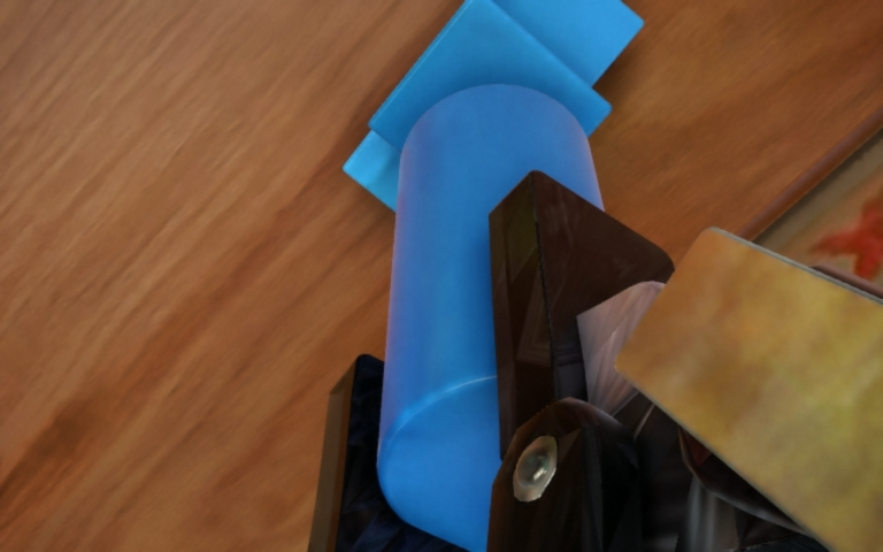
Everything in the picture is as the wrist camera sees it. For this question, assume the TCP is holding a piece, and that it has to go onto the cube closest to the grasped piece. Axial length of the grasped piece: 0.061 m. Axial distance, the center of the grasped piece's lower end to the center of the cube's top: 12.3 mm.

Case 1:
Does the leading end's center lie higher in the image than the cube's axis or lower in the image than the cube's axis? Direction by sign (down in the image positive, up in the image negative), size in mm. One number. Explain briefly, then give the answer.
Leading end at (495, 169), cube at (489, 116)
Gap along the axis ≈ 12.3 mm
Pushed straight on, it lands at (496, 157)
Its miss has a component of 40.6 px down in the image
Scale that way ≈ 5.99 px/mm
Offset = 40.6 / 5.99 = 6.8 mm
Answer: +6.8
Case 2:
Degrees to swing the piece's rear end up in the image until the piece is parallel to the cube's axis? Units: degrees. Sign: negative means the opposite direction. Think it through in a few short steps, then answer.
Leading end at (495, 169)
10 mm back along its center line: (497, 205)
If it were straight, that would be at (494, 180)
The difference has a component of 26.0 px down in the image
At about 6.74 px/mm, that's 26.0 / 6.74 = 3.9 mm
Its rear end leans asin(3.9 / 10) = 23° that way, so its leading end points up in the image
Answer: +23
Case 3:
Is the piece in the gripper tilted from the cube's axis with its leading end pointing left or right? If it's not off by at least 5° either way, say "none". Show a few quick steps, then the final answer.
Leading end at (495, 169)
10 mm back along its center line: (497, 205)
If it were straight, that would be at (494, 180)
The difference has a component of 3.5 px right
At about 6.84 px/mm, that's 3.5 / 6.84 = 0.5 mm
Its rear end leans asin(0.5 / 10) = 3° that way, so its leading end points left
Answer: none
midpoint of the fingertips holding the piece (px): (489, 318)
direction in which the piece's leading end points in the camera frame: [0.01, -0.62, 0.78]
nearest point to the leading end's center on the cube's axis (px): (487, 125)
